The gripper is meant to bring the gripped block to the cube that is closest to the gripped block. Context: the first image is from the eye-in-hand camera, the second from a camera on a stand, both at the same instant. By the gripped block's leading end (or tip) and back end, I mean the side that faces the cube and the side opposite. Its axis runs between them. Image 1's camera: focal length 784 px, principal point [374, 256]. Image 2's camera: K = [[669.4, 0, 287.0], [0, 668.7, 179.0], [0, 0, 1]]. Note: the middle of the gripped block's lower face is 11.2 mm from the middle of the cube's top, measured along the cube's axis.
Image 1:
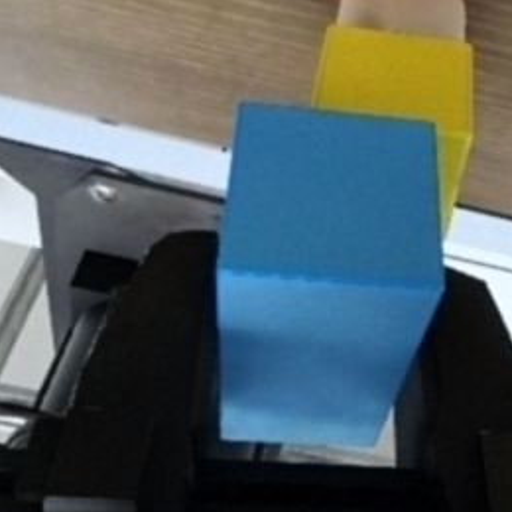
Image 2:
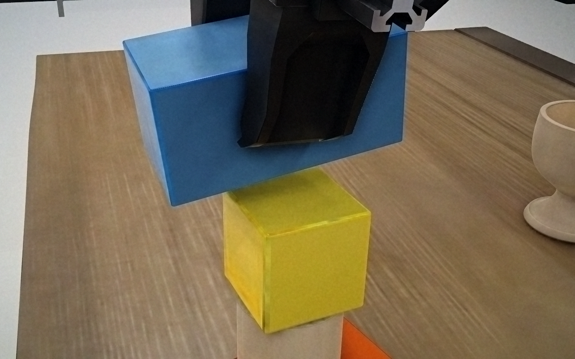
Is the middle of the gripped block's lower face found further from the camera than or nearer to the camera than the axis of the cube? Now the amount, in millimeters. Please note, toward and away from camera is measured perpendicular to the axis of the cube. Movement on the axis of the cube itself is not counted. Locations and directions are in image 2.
8.2 mm further

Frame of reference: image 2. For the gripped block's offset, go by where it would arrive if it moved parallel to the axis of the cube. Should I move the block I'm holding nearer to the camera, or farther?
I should move it nearer.

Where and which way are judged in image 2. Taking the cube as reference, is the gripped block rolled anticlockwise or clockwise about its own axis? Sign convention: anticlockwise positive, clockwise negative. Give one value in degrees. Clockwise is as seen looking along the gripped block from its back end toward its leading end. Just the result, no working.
-3.7

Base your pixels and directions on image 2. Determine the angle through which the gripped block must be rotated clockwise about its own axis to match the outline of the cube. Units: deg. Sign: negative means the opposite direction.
-3.7

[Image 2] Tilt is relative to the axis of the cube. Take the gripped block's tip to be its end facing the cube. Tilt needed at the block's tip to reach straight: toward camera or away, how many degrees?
Toward, 8.4°

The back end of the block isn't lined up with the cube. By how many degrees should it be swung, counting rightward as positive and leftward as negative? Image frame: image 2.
+4.5°

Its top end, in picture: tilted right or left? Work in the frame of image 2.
left

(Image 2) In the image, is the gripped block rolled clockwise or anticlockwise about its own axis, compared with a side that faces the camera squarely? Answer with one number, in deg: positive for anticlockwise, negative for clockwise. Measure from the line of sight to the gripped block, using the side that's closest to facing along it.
18.8
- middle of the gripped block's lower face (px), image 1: [321, 227]
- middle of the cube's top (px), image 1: [382, 184]
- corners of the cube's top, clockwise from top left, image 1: [306, 111], [474, 133], [446, 246], [302, 228]
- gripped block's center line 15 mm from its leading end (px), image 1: [317, 299]
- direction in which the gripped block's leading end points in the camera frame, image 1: [0.00, -0.84, 0.55]
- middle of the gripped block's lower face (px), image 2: [271, 144]
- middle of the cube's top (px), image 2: [295, 197]
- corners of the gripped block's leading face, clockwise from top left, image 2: [143, 146], [350, 93], [404, 142], [172, 208]
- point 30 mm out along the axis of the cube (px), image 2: [298, 85]
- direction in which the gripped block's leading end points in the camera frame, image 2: [0.06, 0.82, 0.57]
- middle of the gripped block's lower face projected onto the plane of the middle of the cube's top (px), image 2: [271, 182]
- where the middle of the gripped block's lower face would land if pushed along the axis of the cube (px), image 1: [328, 185]
